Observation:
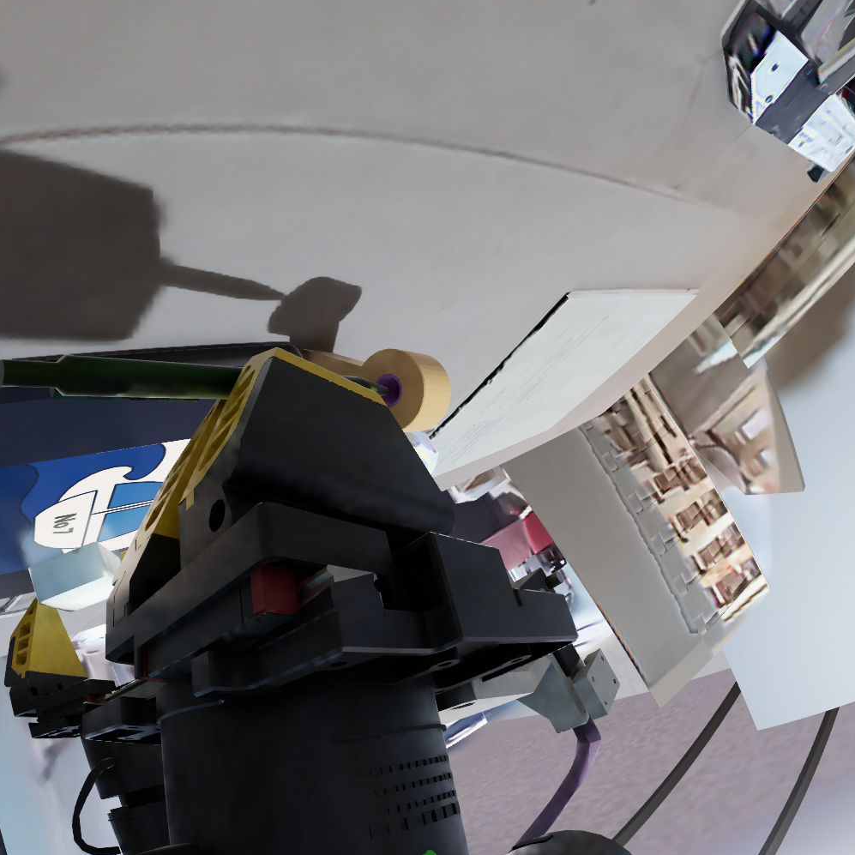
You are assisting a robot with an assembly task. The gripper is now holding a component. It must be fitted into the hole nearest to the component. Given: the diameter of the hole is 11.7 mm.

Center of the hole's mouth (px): (387, 390)
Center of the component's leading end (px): (387, 391)
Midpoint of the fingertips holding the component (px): (257, 379)
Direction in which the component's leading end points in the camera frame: [0.67, 0.01, 0.74]
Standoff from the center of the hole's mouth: 0.0061 m
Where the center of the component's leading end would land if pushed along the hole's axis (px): (395, 391)
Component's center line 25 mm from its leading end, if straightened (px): (349, 389)
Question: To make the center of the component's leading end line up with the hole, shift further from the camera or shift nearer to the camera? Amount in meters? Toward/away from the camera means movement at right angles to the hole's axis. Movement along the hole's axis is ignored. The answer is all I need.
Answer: 0.0037 m further
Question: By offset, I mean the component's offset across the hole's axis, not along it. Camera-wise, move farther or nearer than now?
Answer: Farther
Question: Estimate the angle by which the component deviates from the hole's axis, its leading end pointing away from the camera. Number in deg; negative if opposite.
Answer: -1
